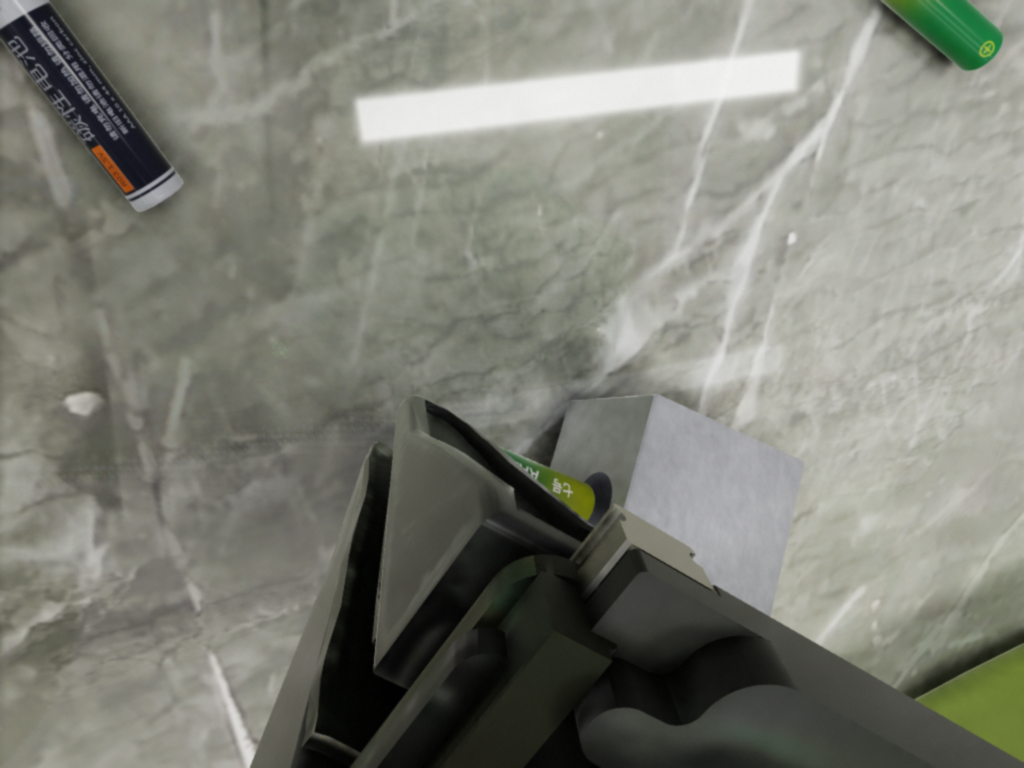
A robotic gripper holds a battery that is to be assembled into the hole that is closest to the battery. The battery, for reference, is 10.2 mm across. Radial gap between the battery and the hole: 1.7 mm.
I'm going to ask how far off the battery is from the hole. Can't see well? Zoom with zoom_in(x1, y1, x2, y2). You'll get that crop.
zoom_in(520, 440, 650, 570)
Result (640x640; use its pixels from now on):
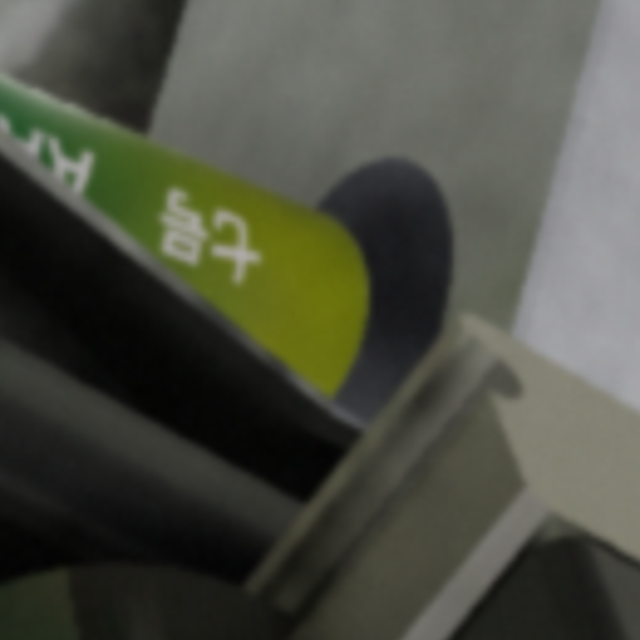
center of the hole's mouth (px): (355, 304)
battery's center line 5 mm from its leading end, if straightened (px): (200, 292)
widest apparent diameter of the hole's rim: 310 px
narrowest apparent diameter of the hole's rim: 169 px
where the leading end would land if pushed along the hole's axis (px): (341, 344)
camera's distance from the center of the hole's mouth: 18.0 cm
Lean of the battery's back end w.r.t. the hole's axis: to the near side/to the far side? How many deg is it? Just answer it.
near side, 8 degrees
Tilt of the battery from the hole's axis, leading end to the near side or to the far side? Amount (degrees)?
far side, 8 degrees
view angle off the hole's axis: 57 degrees
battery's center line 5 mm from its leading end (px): (210, 293)
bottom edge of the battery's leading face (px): (251, 436)
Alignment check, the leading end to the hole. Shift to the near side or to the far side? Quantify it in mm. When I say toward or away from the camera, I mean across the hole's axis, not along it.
0.0 mm
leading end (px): (292, 326)
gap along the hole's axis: 2.7 mm
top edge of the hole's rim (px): (406, 159)
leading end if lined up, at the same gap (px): (307, 286)
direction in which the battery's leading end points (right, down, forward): [0.76, 0.37, 0.54]
